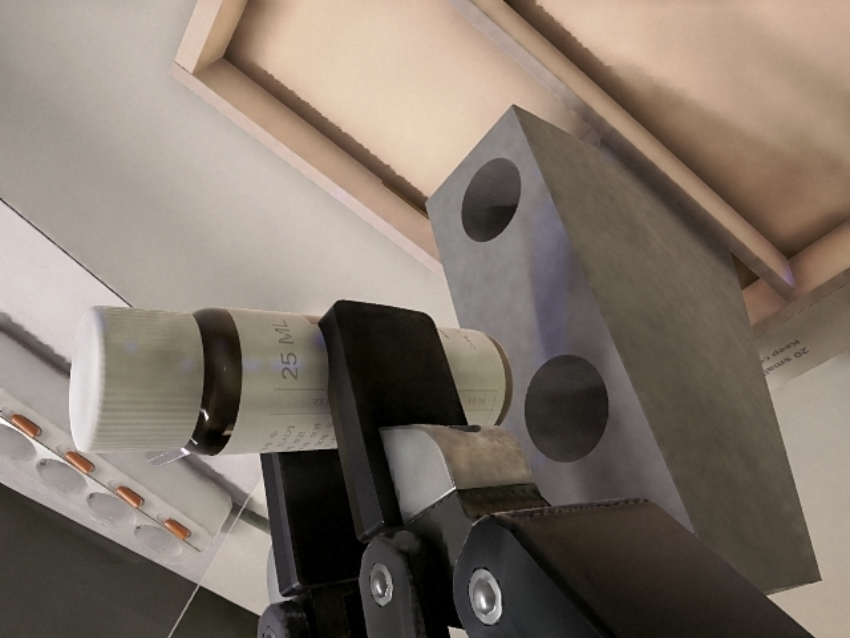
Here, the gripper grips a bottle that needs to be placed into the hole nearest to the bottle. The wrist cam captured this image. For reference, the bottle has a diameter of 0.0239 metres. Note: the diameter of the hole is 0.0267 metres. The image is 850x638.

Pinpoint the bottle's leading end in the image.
(478, 384)

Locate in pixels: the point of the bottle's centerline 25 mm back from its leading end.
(385, 383)

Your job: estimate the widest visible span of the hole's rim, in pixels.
108

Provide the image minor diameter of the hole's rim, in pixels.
84

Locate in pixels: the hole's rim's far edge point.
(524, 401)

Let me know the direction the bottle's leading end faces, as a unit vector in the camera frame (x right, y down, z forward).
[0.78, 0.08, 0.62]

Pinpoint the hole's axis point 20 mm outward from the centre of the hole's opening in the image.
(506, 400)

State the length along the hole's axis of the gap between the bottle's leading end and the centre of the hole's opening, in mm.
29.6

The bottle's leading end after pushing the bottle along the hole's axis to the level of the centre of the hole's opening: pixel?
(566, 397)

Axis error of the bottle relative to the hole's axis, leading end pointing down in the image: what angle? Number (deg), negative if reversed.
-5

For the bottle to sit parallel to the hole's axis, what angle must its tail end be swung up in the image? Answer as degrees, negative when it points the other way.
5

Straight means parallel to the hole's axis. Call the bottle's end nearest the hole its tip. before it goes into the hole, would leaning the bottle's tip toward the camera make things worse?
no

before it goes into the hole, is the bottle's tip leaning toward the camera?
no

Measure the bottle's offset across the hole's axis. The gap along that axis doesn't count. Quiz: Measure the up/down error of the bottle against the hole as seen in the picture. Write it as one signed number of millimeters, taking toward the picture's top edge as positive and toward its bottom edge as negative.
+2.6 mm

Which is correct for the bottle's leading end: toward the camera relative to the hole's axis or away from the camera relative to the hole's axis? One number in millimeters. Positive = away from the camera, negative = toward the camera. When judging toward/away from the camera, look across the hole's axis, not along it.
-0.4
